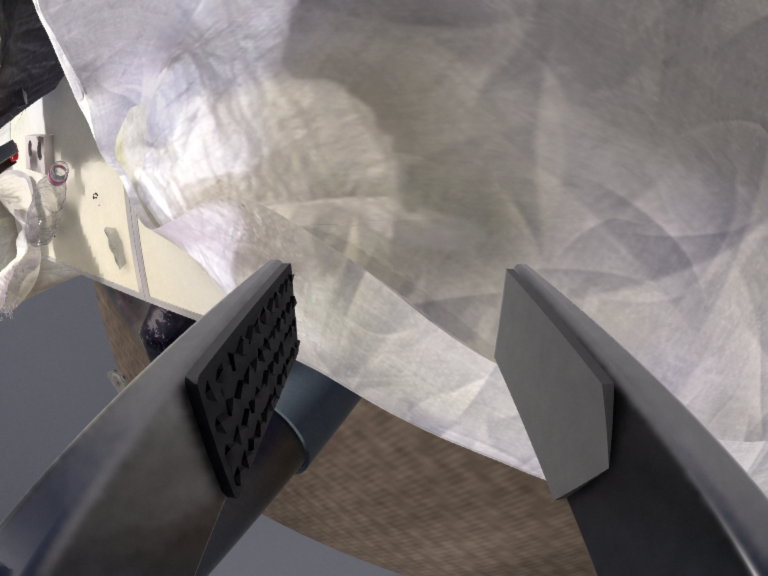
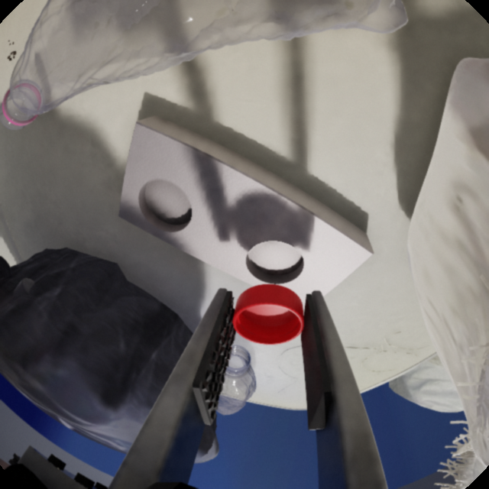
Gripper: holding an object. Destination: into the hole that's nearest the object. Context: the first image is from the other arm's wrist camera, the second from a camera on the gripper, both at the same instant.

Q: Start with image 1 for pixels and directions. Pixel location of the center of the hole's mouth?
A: (30, 149)
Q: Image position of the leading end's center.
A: (16, 151)
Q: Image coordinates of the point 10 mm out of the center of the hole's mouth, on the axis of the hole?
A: (25, 150)
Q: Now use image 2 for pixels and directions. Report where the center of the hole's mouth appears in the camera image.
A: (274, 264)
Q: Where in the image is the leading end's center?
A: (269, 306)
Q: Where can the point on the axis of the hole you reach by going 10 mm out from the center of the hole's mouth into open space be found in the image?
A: (272, 277)
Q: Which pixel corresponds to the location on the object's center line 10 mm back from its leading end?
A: (268, 323)
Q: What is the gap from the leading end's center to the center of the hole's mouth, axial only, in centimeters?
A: 2.6 cm
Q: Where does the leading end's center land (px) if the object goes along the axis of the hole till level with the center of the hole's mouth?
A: (274, 267)
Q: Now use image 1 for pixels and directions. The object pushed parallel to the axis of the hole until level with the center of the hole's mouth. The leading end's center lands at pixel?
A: (30, 148)
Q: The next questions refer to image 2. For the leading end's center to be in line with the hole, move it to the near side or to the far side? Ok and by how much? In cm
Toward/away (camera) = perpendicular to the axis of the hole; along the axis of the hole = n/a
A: Near side, 0.2 cm
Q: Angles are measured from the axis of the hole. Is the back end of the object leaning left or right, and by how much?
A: Right, 3°
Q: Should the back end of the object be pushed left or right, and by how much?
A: Left, 3°
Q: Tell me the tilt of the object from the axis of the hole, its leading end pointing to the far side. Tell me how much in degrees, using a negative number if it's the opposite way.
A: 5
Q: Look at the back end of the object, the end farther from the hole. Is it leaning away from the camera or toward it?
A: Toward it
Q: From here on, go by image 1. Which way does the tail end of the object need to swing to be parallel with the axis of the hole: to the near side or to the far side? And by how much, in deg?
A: Near side, 1 degree
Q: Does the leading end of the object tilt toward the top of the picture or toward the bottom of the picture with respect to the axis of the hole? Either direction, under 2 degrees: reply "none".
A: Up
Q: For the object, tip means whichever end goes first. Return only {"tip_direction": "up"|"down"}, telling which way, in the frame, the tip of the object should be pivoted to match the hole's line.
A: {"tip_direction": "down"}
